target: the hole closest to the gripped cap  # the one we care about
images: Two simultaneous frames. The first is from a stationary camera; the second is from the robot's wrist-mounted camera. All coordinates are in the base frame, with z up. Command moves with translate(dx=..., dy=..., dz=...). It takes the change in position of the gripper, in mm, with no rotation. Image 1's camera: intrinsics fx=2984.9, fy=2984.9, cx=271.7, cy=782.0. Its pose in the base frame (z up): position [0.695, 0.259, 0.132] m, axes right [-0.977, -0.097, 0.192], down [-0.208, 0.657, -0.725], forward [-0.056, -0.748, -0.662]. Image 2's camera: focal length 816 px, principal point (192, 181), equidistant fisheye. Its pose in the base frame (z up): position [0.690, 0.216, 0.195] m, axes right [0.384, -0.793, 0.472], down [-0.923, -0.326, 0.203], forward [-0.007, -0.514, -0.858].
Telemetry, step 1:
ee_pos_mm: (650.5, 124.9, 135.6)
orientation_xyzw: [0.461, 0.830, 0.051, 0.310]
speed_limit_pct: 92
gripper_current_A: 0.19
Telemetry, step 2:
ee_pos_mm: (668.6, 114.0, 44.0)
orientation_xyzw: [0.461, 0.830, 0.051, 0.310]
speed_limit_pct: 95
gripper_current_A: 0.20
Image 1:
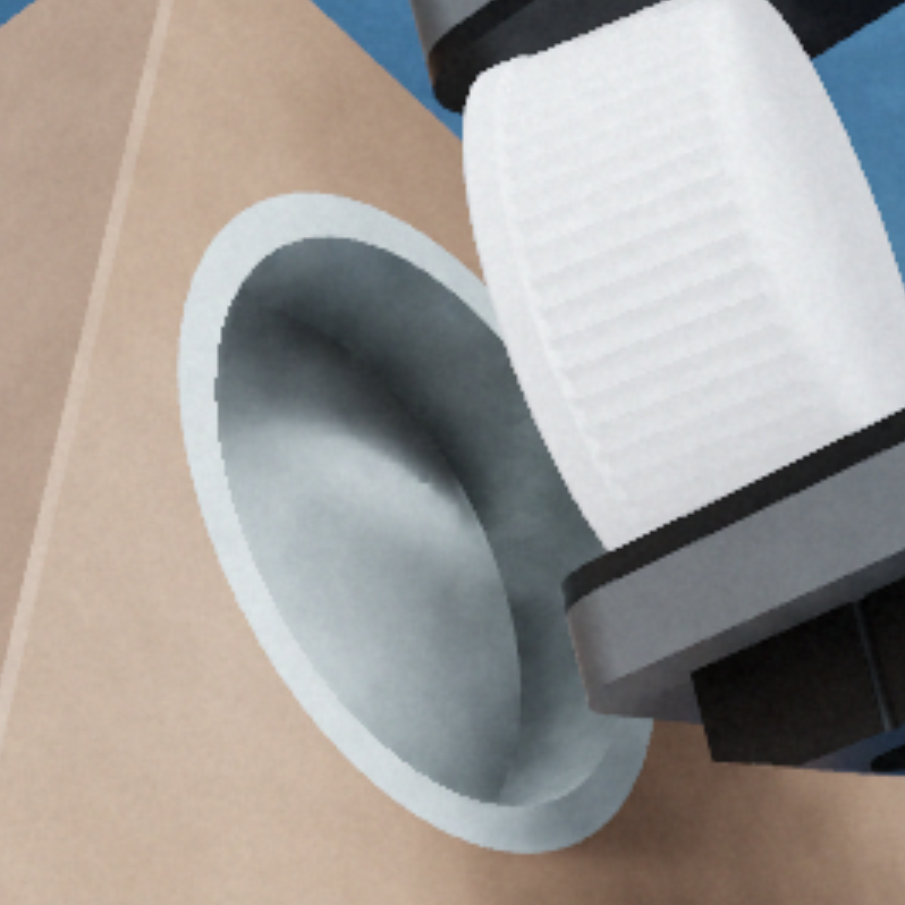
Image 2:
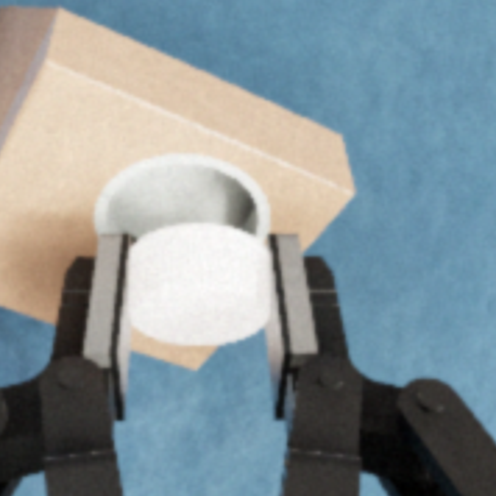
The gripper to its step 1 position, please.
translate(dx=-18.1, dy=10.9, dz=91.6)
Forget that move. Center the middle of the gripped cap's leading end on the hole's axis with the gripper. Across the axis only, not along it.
translate(dx=-3.9, dy=1.0, dz=-3.1)
